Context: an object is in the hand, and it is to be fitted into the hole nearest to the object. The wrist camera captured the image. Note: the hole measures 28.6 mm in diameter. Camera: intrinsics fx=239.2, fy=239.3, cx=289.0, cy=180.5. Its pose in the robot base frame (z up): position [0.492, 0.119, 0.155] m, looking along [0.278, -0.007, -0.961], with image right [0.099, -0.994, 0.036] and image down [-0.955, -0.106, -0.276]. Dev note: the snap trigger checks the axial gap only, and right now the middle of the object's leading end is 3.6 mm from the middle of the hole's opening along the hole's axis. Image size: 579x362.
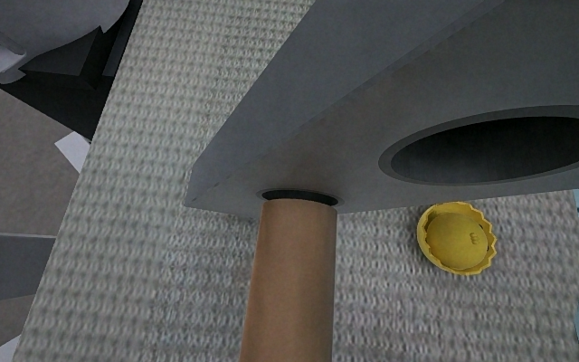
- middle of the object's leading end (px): [299, 209]
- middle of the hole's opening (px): [299, 199]
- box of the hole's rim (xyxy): [262, 189, 338, 207]
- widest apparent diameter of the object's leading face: 75 px
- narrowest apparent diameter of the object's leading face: 18 px
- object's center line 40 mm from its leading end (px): [287, 333]
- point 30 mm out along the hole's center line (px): [291, 285]
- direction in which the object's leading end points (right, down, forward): [0.10, -0.93, 0.34]
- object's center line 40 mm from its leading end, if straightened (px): [288, 330]
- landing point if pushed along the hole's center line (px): [300, 199]
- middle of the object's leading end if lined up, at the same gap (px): [298, 209]
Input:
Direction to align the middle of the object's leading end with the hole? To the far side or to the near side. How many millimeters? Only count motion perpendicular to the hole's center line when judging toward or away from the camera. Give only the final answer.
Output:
far side, 0.1 mm
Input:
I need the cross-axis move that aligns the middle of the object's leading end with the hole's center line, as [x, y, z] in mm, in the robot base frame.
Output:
[0.0, 0.2, -0.1]
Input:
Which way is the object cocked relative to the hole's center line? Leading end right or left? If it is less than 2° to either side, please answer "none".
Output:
none
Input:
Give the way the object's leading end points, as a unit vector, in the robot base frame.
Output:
[1.00, -0.01, -0.07]
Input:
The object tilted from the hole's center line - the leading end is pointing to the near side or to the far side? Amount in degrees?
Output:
far side, 4°
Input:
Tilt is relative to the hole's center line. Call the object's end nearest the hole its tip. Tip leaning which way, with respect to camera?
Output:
Away from the camera.
